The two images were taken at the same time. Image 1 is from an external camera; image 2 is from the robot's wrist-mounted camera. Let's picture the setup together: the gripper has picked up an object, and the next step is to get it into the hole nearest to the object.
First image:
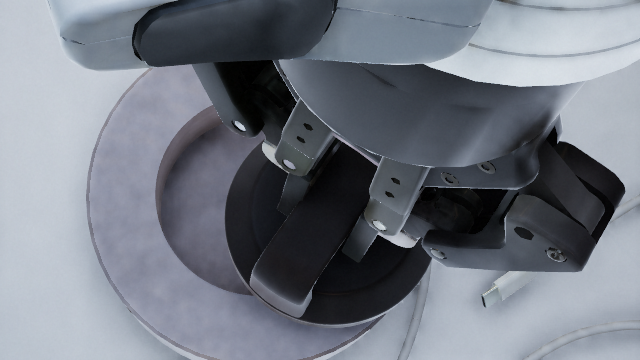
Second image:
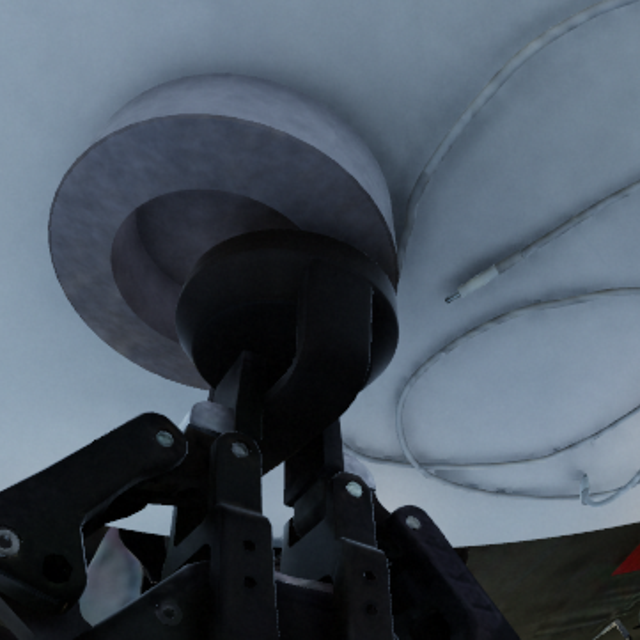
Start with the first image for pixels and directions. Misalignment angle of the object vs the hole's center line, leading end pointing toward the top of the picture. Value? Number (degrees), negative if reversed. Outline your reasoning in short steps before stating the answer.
Leading end at (330, 224)
50 mm back along its center line: (341, 196)
If it were straight, that would be at (342, 194)
The difference has a component of 2.2 px toward the bottom of the picture
At about 3.01 px/mm, that's 2.2 / 3.01 = 0.7 mm
Its tail end leans asin(0.7 / 50) = 1° that way, so its leading end points toward the top of the picture
Final answer: 1

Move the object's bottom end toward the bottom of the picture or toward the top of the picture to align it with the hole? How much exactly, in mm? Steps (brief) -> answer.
Leading end at (330, 224), hole at (261, 192)
Gap along the axis ≈ 2.9 mm
Pushed straight in, it lands at (330, 225)
Its miss has a component of 32.6 px toward the bottom of the picture
Scale that way ≈ 2.64 px/mm
Offset = 32.6 / 2.64 = 12.3 mm
Final answer: Up, 12.3 mm
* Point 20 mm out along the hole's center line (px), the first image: (262, 179)
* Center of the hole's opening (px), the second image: (215, 281)
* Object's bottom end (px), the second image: (288, 313)
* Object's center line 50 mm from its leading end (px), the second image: (273, 426)
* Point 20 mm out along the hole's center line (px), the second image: (204, 319)
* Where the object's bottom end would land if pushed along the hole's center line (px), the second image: (289, 307)

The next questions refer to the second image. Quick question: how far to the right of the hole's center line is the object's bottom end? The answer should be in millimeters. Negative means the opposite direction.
27.9

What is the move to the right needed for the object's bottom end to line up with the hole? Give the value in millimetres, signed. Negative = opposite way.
-27.9

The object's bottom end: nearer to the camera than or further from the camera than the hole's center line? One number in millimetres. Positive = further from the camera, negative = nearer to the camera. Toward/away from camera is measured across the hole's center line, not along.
5.5

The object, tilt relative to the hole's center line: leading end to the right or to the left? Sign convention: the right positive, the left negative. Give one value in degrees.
0

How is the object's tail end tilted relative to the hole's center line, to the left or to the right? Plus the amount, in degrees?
0°
